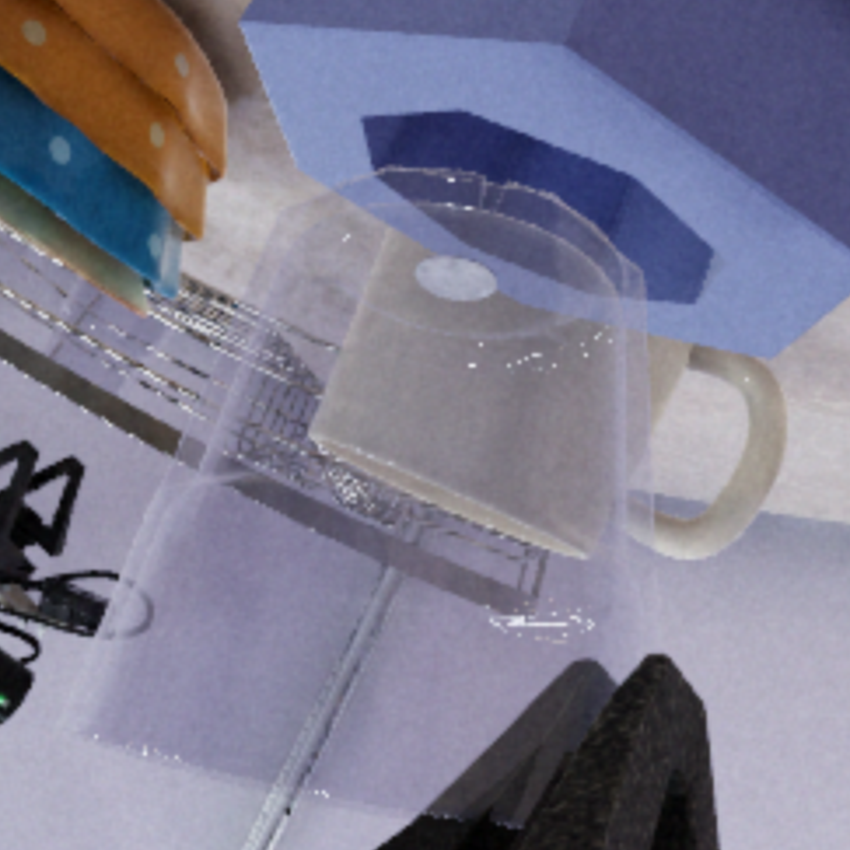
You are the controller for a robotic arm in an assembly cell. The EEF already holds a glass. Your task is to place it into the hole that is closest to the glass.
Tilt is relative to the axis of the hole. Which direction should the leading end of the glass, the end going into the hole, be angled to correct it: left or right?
right
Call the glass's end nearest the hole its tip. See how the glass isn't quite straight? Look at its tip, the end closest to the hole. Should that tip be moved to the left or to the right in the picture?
Right
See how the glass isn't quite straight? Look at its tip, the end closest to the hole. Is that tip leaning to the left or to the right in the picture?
Left
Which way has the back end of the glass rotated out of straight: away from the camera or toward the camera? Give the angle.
Toward the camera, 17°
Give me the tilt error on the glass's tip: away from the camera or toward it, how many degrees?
Away from the camera, 17°
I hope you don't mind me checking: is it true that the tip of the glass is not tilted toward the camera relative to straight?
Yes
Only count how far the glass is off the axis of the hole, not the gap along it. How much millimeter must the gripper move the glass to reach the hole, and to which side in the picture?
8.9 mm to the right
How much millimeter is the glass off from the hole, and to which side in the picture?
8.9 mm to the left
